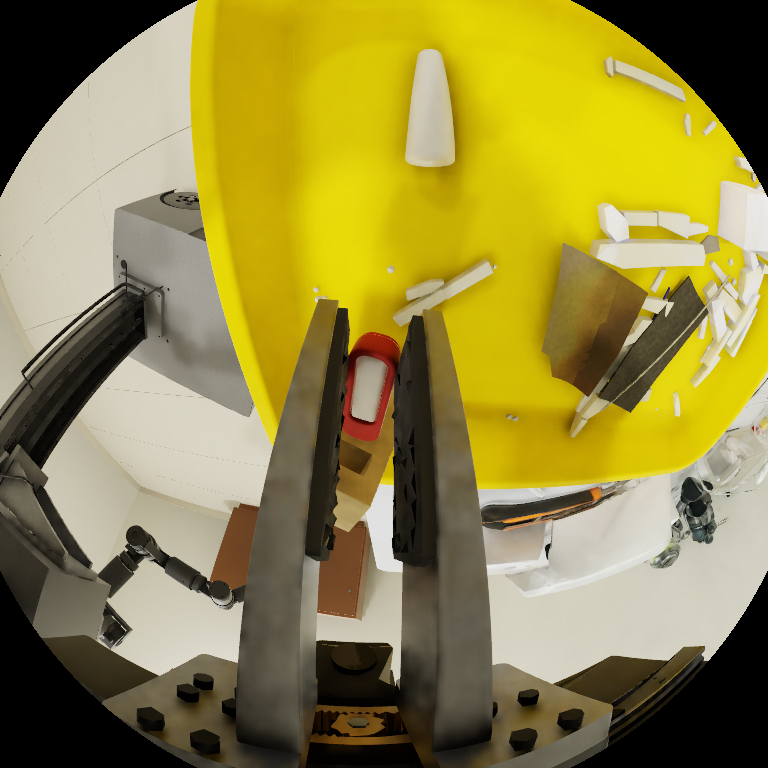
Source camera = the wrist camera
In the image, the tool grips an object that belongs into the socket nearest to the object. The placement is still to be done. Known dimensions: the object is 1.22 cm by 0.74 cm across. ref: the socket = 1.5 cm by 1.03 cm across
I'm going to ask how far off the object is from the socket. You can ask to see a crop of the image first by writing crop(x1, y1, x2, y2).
crop(240, 280, 450, 490)
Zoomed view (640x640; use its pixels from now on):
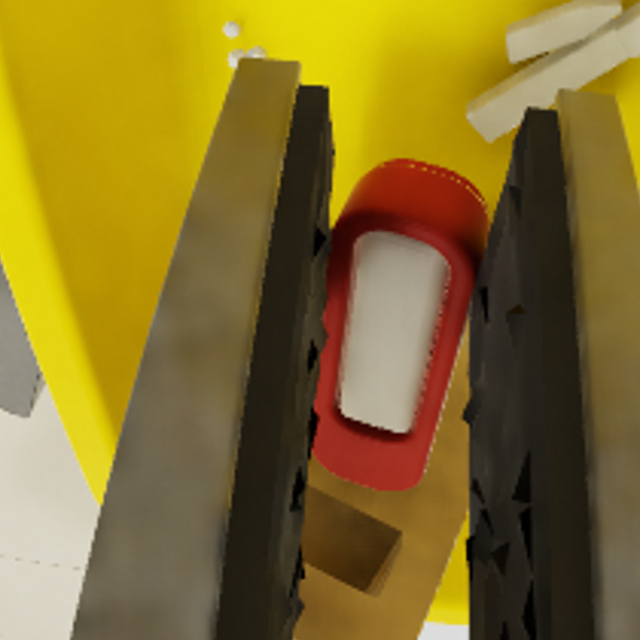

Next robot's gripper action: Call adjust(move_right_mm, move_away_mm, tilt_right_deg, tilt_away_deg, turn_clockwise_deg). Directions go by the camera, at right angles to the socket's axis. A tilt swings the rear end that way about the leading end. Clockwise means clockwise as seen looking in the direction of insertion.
adjust(0.4, -1.9, 8, 8, 6)

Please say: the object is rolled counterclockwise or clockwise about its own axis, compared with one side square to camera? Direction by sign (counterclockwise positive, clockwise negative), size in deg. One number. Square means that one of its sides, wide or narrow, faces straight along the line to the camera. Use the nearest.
-7.6

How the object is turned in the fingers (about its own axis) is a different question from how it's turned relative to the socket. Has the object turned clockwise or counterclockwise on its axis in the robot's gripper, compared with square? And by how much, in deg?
Clockwise, 13.6 degrees
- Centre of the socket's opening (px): [335, 537]
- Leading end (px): [370, 459]
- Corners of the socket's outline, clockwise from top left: [296, 478], [406, 534], [378, 599], [260, 540]
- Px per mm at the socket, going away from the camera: 6.9
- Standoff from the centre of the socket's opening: 14 mm
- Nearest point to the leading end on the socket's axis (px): [368, 474]
